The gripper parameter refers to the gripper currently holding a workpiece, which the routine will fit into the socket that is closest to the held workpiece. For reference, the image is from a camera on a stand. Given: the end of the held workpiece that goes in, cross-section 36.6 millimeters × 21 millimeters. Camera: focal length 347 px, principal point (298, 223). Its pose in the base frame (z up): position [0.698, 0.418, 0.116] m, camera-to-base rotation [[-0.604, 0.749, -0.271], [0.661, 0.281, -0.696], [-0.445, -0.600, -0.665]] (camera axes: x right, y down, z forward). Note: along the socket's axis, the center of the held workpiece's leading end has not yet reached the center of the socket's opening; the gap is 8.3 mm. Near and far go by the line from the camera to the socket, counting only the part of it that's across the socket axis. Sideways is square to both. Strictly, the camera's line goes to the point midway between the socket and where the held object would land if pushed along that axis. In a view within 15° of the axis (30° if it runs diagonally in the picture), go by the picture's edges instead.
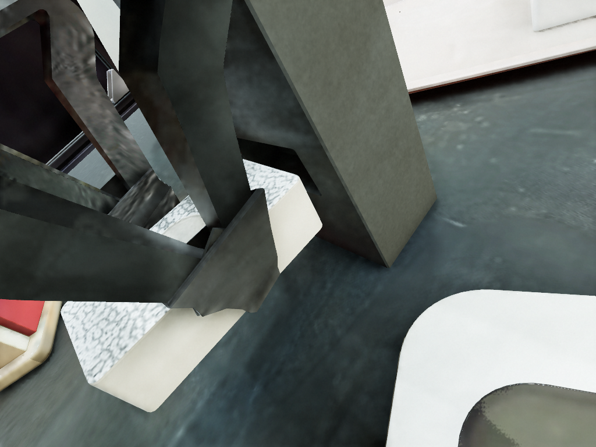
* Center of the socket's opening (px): (273, 165)
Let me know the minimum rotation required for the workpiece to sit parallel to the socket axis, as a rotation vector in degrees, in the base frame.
[0, 6, 0]
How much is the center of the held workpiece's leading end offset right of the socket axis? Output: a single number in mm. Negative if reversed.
6.2
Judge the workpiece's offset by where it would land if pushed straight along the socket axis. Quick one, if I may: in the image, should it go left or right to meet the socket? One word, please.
left
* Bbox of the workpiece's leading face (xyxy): [233, 155, 325, 225]
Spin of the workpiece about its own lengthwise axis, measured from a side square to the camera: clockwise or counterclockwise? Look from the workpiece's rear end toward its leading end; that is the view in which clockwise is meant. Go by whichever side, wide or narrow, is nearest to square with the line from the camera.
Clockwise
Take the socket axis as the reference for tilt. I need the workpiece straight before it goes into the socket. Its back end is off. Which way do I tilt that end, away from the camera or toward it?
Away from the camera.
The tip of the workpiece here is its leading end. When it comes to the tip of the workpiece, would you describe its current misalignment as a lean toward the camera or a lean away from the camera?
Away
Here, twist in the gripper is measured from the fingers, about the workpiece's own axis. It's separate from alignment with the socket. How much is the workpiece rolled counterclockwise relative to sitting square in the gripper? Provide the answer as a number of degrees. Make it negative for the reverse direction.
0
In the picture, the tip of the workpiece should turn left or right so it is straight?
left
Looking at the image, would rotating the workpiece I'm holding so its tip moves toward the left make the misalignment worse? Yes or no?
No
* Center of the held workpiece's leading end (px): (277, 188)
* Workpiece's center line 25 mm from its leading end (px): (223, 240)
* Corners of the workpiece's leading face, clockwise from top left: (233, 155), (301, 174), (325, 225), (260, 198)
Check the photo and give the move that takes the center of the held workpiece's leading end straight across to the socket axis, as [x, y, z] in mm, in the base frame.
[0.0, -10.2, 0.3]
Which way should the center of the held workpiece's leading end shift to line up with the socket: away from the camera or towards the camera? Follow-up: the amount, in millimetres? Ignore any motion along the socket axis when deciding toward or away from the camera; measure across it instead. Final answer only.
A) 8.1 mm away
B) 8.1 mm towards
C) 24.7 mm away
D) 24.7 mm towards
A
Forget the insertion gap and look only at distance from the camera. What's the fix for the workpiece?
Move it away from the camera.
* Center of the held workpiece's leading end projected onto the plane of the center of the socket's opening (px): (292, 170)
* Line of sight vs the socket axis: 70°
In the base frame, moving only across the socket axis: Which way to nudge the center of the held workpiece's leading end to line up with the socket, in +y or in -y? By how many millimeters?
10.2 mm -y
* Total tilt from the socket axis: 6°
